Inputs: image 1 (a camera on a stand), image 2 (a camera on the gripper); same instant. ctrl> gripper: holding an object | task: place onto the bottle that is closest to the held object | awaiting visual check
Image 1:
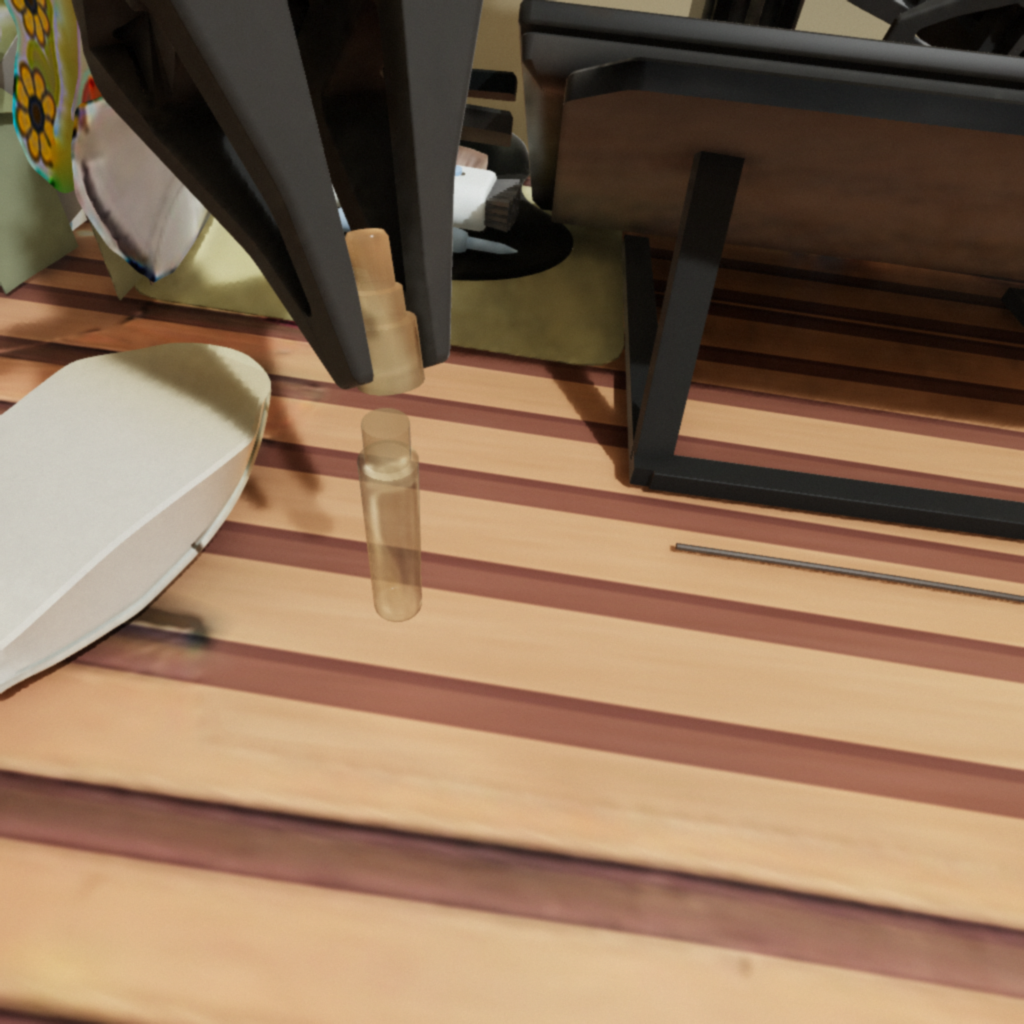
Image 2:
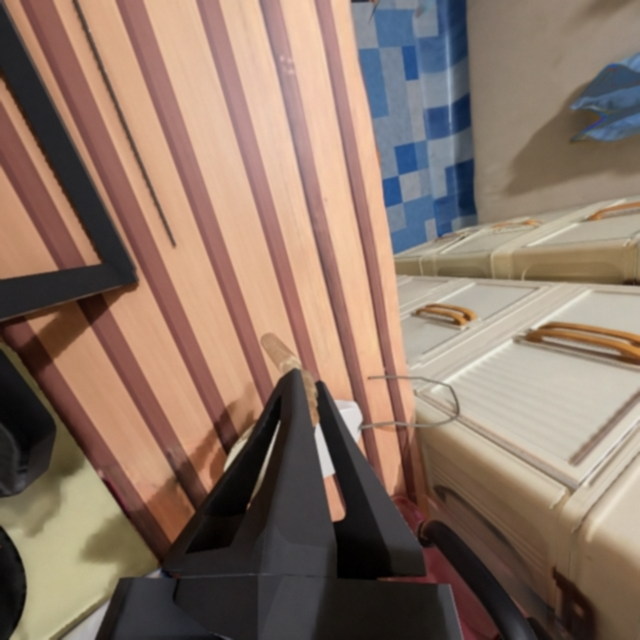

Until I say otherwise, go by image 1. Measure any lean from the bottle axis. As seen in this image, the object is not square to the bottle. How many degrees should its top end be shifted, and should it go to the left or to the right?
6 degrees, to the right
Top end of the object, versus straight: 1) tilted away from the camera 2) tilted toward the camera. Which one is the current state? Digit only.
1
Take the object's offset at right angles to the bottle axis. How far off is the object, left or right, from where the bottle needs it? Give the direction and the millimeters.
1.6 mm right
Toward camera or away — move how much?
0.8 mm toward the camera.
